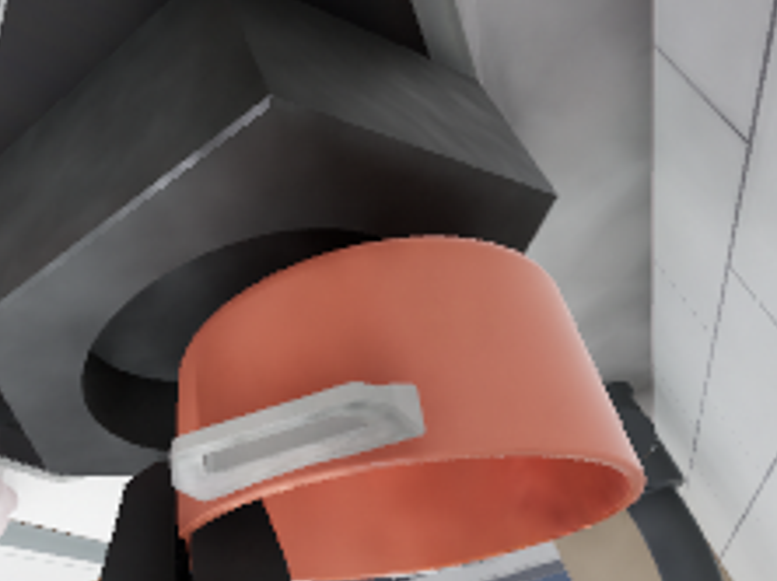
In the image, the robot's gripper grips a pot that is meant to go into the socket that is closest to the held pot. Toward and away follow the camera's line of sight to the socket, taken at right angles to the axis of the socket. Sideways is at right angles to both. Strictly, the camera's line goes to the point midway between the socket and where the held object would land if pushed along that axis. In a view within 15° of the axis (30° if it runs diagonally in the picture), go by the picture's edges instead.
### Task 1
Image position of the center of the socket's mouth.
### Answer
(253, 366)

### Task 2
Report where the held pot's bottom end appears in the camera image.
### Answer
(352, 351)

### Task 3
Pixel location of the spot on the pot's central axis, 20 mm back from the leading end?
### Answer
(368, 431)

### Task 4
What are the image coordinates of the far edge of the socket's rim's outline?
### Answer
(288, 434)

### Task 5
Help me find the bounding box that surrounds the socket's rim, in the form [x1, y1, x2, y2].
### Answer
[82, 228, 429, 452]

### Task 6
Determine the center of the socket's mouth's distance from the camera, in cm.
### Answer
15.5 cm

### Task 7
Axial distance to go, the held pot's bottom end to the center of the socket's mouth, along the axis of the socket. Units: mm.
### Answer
6.8 mm

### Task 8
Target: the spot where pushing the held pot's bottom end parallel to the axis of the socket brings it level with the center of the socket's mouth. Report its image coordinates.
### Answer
(342, 328)

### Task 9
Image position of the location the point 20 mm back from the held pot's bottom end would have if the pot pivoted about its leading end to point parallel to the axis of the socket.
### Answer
(384, 426)

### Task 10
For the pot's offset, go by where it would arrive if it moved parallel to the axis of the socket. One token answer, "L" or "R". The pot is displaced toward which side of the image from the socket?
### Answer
R

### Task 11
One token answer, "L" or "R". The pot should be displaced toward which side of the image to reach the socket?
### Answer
L

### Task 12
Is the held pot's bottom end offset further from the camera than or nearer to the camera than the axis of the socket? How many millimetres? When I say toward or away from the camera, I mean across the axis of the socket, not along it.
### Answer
nearer, 1.1 mm

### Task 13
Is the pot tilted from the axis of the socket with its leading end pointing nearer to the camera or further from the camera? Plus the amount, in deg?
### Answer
nearer, 1 deg

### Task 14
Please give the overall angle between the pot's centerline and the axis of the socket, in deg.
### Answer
9 deg
